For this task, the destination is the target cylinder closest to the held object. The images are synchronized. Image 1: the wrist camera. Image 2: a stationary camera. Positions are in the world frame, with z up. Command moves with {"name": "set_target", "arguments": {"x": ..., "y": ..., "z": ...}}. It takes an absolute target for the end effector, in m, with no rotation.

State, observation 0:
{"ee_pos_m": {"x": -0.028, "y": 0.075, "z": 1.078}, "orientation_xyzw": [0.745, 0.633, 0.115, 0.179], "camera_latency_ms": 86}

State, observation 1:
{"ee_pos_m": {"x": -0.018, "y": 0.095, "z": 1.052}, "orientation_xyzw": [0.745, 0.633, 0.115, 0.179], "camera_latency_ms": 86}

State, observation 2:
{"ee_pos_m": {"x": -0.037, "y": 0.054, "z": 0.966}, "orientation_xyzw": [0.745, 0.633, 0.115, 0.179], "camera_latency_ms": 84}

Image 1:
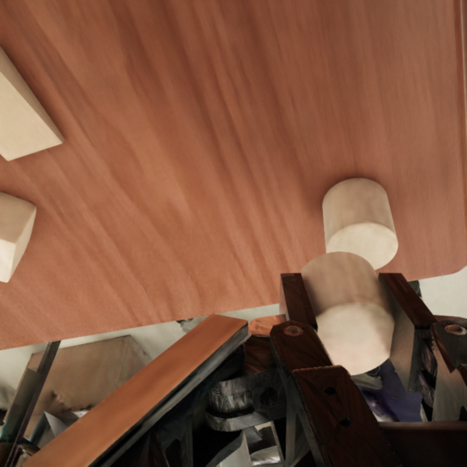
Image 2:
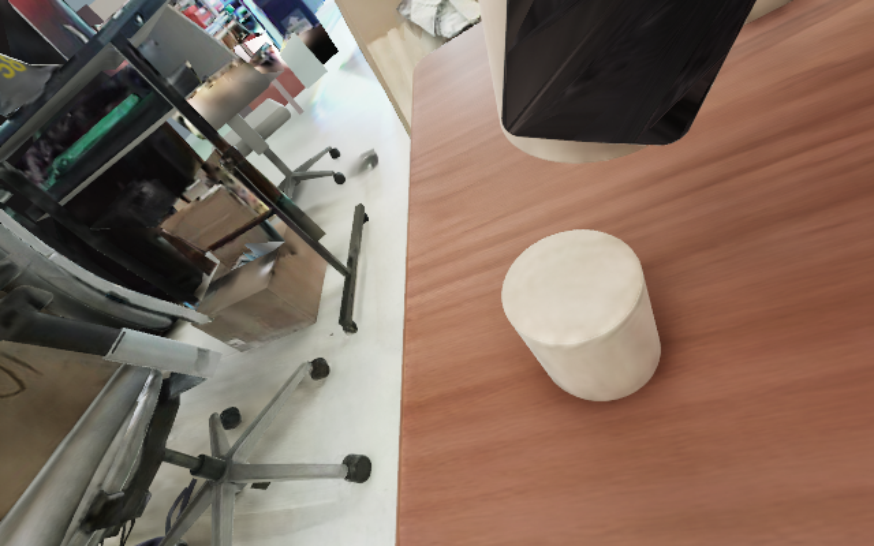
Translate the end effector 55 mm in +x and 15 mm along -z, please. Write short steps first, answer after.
Now at {"x": -0.037, "y": 0.054, "z": 0.966}
Move by {"x": 0.055, "y": 0.000, "z": -0.015}
x: -0.037 + 0.055 = 0.018
y: 0.054 + 0.000 = 0.054
z: 0.966 - 0.015 = 0.951
=> {"name": "set_target", "arguments": {"x": 0.018, "y": 0.054, "z": 0.951}}
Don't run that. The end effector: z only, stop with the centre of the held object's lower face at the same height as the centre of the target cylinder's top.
{"name": "set_target", "arguments": {"x": -0.037, "y": 0.054, "z": 0.937}}
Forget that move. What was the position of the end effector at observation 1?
{"x": -0.018, "y": 0.095, "z": 1.052}
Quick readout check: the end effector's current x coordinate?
-0.037
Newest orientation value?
[0.745, 0.633, 0.115, 0.179]
